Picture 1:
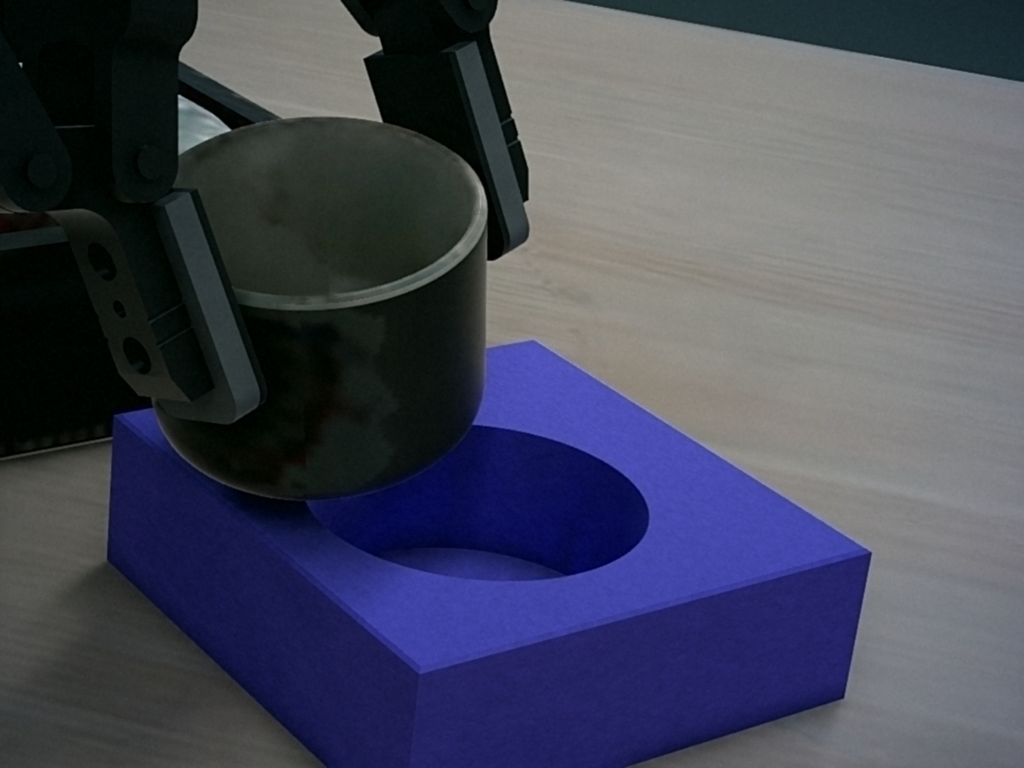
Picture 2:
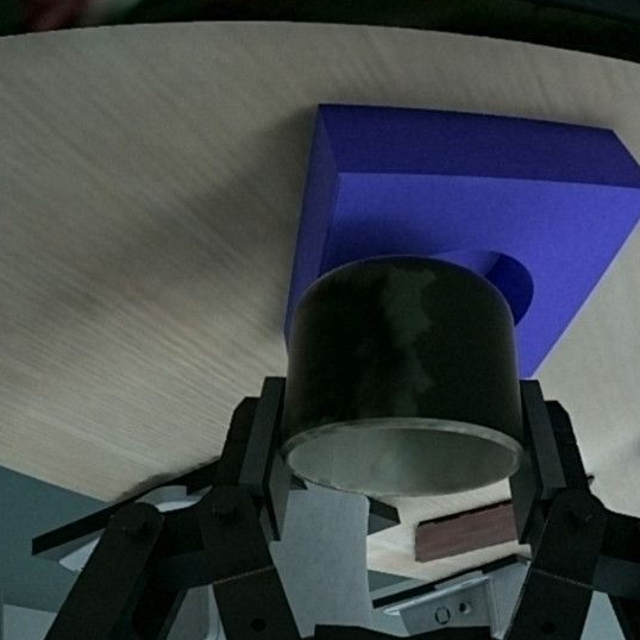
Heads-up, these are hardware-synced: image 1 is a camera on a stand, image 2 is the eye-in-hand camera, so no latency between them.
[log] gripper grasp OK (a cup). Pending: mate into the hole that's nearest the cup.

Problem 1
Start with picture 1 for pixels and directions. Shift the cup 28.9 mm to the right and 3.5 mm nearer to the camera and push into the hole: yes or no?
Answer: No. Tilt the cup's tail end 5° to the right and 13° further from the camera, pivoting on its leading end. Then make that move, and push it straight in.
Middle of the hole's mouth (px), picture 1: [477, 497]
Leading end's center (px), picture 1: [320, 412]
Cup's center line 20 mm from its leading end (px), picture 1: [315, 320]
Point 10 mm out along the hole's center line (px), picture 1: [483, 446]
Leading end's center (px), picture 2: [402, 309]
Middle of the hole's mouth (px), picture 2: [442, 316]
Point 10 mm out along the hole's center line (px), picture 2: [451, 342]
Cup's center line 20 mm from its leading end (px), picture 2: [402, 376]
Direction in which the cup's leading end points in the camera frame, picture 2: [0.04, -0.86, 0.51]
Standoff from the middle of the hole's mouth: 11.7 mm
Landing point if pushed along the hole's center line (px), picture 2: [392, 276]
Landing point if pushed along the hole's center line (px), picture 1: [315, 472]

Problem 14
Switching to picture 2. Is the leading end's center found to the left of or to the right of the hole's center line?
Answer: Left
